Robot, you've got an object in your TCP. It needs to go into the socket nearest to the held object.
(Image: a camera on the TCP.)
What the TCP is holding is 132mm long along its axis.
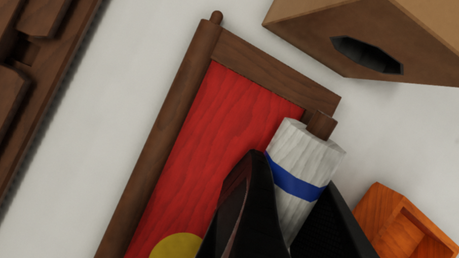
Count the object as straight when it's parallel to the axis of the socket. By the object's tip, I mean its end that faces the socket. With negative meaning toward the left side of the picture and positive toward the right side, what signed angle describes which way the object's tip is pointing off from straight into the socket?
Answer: +5°
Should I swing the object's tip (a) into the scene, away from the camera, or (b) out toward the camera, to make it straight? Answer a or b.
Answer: a
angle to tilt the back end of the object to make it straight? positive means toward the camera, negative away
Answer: +9°
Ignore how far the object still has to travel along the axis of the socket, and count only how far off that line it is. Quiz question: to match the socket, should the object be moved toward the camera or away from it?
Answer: Away from it
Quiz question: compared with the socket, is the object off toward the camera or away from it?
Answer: Toward it
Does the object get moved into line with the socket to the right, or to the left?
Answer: right
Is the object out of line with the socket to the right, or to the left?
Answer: left
